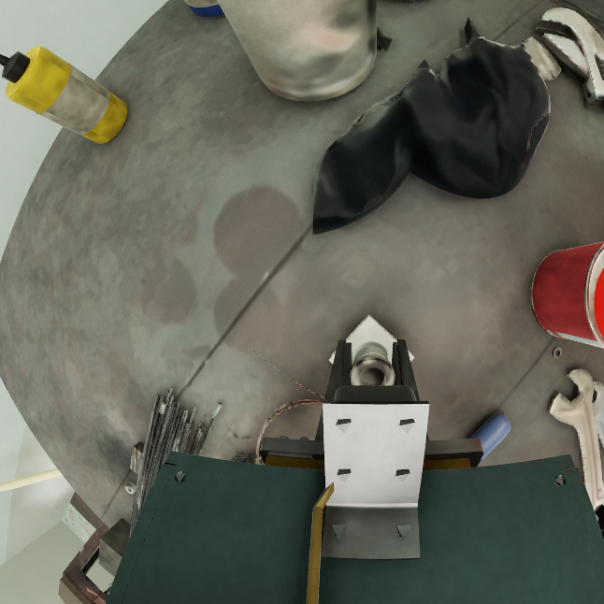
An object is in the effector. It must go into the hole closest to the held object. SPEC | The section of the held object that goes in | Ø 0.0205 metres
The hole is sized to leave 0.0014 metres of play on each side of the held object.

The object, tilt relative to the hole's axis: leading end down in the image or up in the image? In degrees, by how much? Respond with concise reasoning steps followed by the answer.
Leading end at (371, 362)
30 mm back along its center line: (372, 373)
If it were straight, that would be at (371, 375)
The difference has a component of 2.0 px up in the image
At about 1.92 px/mm, that's 2.0 / 1.92 = 1.0 mm
Its rear end leans asin(1.0 / 30) = 2° that way, so its leading end points down in the image
=> down, 2°
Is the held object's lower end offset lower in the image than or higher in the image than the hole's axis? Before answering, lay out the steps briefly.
Leading end at (371, 362), hole at (371, 358)
Gap along the axis ≈ 30.0 mm
Pushed straight in, it lands at (370, 353)
Its miss has a component of 4.8 px up in the image
Scale that way ≈ 1.43 px/mm
Offset = 4.8 / 1.43 = 3.4 mm
=> higher
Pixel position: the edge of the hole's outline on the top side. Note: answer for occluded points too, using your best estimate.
(371, 341)
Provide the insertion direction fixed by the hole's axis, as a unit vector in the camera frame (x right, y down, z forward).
[0.09, -0.07, 0.99]
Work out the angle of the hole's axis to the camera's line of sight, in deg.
12°
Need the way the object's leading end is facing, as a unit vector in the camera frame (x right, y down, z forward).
[0.09, -0.03, 1.00]
